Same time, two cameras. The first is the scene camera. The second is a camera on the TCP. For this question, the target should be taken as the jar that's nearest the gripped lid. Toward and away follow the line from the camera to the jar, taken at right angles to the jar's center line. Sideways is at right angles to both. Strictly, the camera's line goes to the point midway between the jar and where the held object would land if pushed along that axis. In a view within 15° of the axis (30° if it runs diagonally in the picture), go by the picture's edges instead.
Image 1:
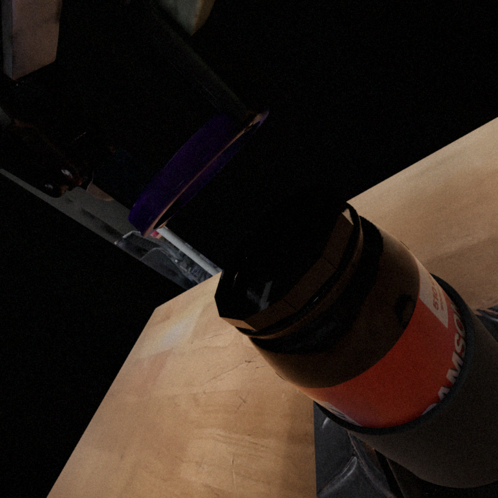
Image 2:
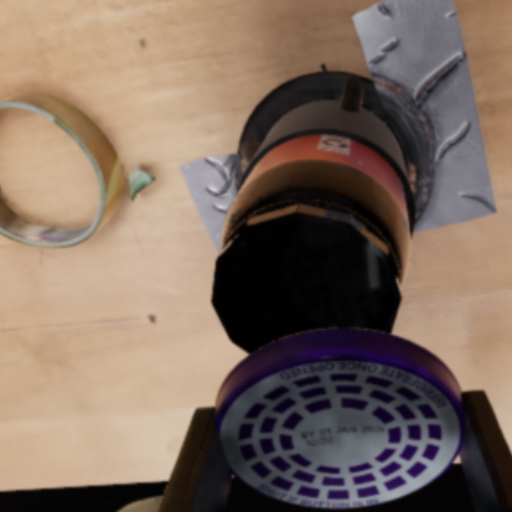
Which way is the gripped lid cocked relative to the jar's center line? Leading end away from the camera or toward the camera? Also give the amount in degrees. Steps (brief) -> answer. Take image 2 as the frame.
If it were straight, the gripped lid would be seen about 45° from end-on
It's seen about 54° from end-on
Its back end leans 54 - 45 = 9° away from the camera, so its leading end points toward the camera
Final answer: toward, 9°
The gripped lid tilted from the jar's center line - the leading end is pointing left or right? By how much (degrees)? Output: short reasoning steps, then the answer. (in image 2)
Leading end at [340, 415]
10 mm back along its center line: [340, 449]
If it were straight, that would be at [338, 445]
The difference has a component of 3.4 px right
At about 3.89 px/mm, that's 3.4 / 3.89 = 0.9 mm
Its back end leans asin(0.9 / 10) = 5° that way, so its leading end points left
Final answer: left, 5°
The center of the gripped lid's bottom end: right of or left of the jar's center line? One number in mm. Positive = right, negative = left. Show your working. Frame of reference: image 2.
Leading end at [340, 415], jar at [305, 300]
Gap along the axis ≈ 31.1 mm
Pushed straight on, it lands at [345, 345]
Its miss has a component of 45.1 px right
Scale that way ≈ 3.1 px/mm
Offset = 45.1 / 3.1 = 14.5 mm
Final answer: 14.5
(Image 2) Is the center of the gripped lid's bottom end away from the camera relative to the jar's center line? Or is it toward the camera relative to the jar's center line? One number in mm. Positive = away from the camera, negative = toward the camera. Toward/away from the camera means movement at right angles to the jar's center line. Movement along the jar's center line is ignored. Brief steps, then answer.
Image 2: leading end at [340, 415], jar at [305, 300]
Image 1: leading end at [206, 177], jar at [269, 247]
Let g be the gap along the axis, d the offset away from image 2's camera, and s the offset to the right in image 2
s ≈ 14.6 mm
In image 2 it looks 28.7 mm out along the axis: 0.55 g + 0.83 d - 0.07 s = 28.7
In image 1 it looks 36.8 mm out along the axis: 0.91 g + 0.23 d + 0.34 s = 36.8
Solving: g = 31.2 mm, d = 15.2 mm
Final answer: 15.2
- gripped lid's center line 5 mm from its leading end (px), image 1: [197, 167]
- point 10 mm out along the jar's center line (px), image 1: [249, 229]
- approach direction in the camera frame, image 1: [0.71, 0.60, 0.36]
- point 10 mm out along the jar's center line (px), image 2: [301, 318]
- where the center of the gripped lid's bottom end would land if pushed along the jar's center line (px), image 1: [261, 227]
